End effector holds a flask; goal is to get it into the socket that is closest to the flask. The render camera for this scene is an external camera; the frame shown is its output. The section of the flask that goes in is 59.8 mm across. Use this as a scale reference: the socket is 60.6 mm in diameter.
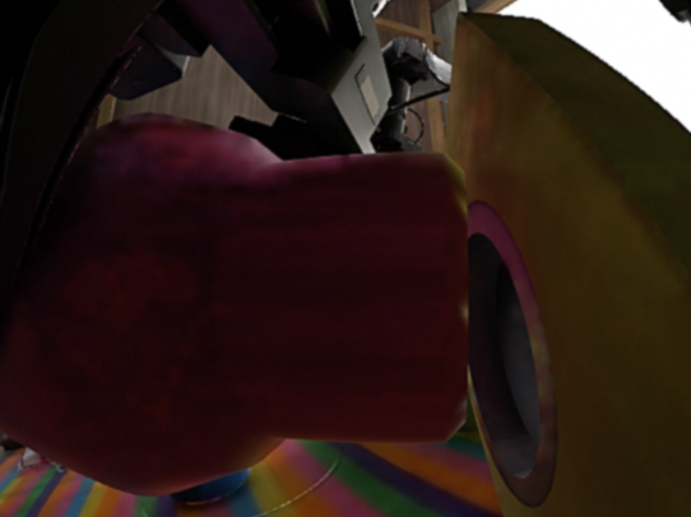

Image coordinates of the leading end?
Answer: (461, 297)
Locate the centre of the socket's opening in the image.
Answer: (489, 357)
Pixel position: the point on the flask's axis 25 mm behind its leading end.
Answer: (345, 298)
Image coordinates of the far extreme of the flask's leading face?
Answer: (458, 309)
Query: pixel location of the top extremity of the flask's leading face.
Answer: (461, 176)
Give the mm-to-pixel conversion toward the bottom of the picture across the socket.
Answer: 4.0
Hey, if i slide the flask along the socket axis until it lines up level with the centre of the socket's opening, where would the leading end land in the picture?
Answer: (491, 293)
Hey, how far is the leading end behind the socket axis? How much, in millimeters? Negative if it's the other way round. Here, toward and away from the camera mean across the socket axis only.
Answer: -12
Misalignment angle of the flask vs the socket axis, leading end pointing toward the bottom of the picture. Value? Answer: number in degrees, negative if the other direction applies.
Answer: 9
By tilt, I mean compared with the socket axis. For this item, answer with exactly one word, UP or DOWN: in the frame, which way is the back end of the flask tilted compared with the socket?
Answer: UP
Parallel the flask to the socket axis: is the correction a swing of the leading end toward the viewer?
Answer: No
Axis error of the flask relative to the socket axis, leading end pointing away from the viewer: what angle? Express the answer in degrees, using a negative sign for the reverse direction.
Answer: -8
